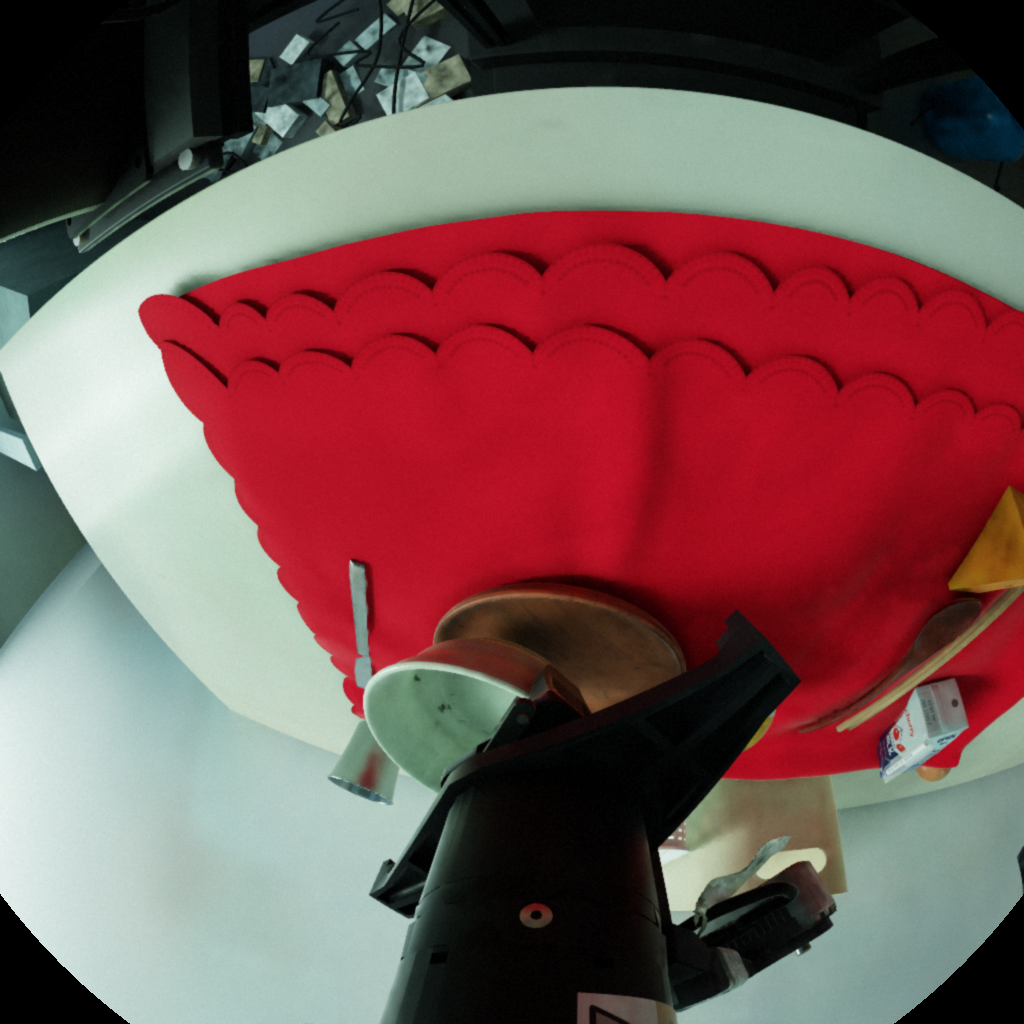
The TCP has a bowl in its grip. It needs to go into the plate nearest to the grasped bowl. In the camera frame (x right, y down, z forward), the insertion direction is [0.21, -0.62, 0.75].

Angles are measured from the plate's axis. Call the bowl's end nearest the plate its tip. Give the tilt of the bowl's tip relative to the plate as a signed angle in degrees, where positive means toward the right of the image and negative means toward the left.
+7.2°

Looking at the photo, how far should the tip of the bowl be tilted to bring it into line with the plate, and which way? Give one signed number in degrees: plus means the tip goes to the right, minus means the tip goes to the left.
-7.2°

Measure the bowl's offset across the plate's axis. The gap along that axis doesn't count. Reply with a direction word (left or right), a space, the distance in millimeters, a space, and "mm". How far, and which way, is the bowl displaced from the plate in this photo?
left 28 mm

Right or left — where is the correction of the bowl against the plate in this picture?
Right

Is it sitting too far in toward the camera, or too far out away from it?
Too far out away from it

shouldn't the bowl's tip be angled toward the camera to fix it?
yes

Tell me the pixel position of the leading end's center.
x=502, y=692

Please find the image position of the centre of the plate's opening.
x=556, y=677

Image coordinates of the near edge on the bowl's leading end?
x=513, y=641

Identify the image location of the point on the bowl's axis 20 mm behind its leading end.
x=491, y=716

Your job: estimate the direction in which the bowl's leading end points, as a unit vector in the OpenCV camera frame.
[0.31, -0.38, 0.87]

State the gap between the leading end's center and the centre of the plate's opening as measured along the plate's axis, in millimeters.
13 mm

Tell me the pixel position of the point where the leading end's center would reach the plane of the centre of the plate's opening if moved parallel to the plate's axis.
x=507, y=673
